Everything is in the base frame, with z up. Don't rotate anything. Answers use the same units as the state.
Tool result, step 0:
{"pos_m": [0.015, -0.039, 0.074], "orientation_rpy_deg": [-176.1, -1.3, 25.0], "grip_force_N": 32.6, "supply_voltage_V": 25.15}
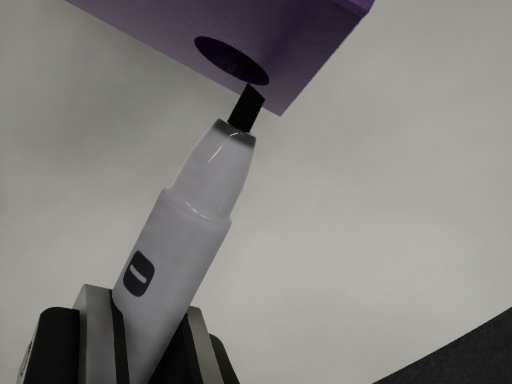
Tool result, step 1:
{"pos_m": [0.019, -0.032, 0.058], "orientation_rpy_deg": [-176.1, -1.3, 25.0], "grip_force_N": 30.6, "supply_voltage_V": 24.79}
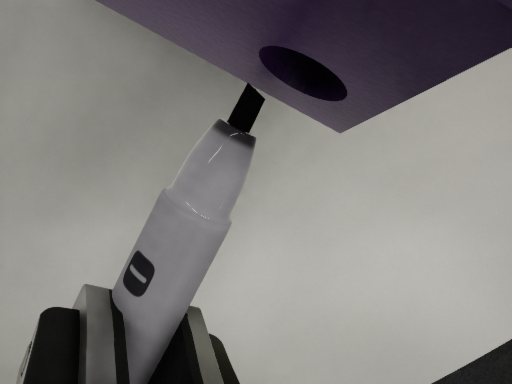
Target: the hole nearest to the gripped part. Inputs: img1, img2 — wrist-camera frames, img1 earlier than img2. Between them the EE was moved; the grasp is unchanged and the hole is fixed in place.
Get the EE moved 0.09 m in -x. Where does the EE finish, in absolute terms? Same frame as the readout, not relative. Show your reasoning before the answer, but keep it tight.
Now at [0.019, -0.032, 0.058]
Move by [-0.090, 0.000, 0.000]
x: 0.019 - 0.090 = -0.071
y: -0.032 + 0.000 = -0.032
z: 0.058 + 0.000 = 0.058
Answer: [-0.071, -0.032, 0.058]
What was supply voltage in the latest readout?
24.79 V
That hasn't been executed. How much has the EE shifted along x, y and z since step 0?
[0.004, 0.007, -0.016]
